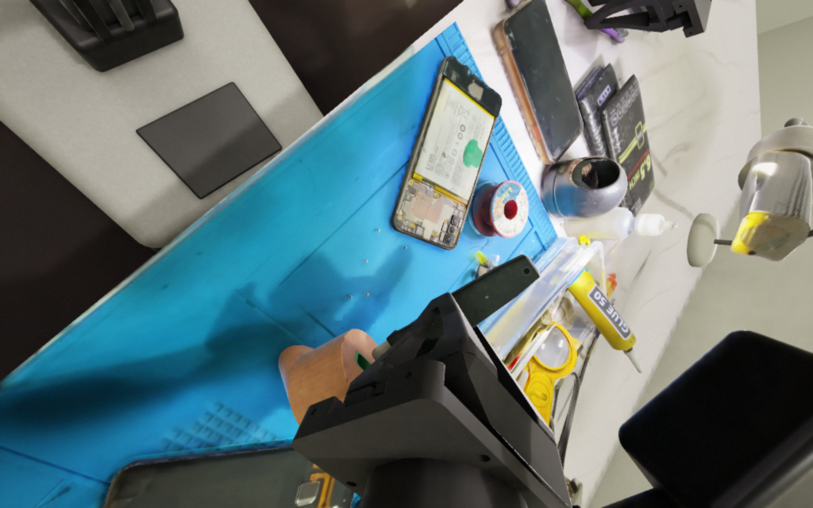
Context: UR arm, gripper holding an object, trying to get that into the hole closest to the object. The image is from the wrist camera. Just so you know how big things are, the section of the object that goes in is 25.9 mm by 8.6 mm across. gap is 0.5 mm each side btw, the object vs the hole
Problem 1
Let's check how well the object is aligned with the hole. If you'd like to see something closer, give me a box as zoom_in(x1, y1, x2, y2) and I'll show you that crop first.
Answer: zoom_in(320, 270, 510, 460)
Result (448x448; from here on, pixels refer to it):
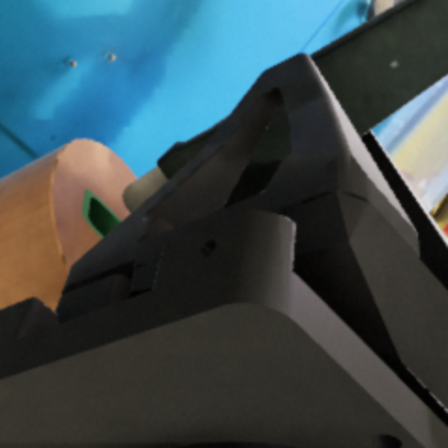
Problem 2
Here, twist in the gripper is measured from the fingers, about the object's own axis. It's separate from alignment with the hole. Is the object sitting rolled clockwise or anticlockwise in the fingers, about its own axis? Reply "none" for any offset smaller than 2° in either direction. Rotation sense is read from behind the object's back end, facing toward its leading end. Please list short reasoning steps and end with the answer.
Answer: Across its leading end, its midline runs from (118, 197) to (156, 248)
Square in the fingers, that would run from (117, 202) to (157, 242)
So it's rolled about 16° clockwise
Answer: clockwise
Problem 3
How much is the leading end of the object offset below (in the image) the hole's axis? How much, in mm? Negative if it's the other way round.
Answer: -0.7
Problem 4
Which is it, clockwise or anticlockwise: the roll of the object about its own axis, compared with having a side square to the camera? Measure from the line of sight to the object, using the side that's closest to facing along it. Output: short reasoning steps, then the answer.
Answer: Across its leading end, its midline runs from (118, 197) to (156, 248)
Square to the camera, that would run from (121, 194) to (154, 252)
So it's rolled about 17° anticlockwise
Answer: anticlockwise
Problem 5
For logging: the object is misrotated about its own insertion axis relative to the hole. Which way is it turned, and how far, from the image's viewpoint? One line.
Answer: clockwise 22 degrees
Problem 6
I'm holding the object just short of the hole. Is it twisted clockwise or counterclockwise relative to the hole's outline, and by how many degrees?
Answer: Clockwise, 22 degrees.
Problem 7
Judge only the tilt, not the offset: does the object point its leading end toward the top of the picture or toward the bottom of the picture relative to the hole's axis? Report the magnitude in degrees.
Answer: down, 6°
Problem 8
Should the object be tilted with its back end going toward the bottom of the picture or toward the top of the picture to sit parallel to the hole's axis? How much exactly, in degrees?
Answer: down, 6°
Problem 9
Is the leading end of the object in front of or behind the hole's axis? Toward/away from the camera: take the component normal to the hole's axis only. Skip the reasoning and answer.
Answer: behind
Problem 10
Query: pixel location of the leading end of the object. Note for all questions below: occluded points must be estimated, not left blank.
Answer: (137, 222)
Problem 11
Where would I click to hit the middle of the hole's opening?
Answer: (118, 235)
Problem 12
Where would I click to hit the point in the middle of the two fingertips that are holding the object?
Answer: (315, 97)
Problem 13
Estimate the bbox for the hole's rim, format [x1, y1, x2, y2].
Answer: [87, 193, 145, 276]
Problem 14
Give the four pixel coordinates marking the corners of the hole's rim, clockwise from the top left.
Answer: (91, 193), (145, 248), (144, 276), (87, 220)
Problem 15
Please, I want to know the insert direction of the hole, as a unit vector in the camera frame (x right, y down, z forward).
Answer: [-0.85, 0.49, 0.21]
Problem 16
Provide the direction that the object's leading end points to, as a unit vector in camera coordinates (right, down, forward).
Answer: [-0.80, 0.57, 0.19]
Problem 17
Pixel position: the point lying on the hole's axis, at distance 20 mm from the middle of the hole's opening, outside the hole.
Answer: (178, 205)
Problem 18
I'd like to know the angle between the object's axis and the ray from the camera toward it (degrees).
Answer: 63°
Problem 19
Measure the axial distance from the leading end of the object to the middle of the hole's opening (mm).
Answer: 3.1 mm
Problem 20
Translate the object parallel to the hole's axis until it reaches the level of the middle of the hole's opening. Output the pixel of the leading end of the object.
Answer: (128, 227)
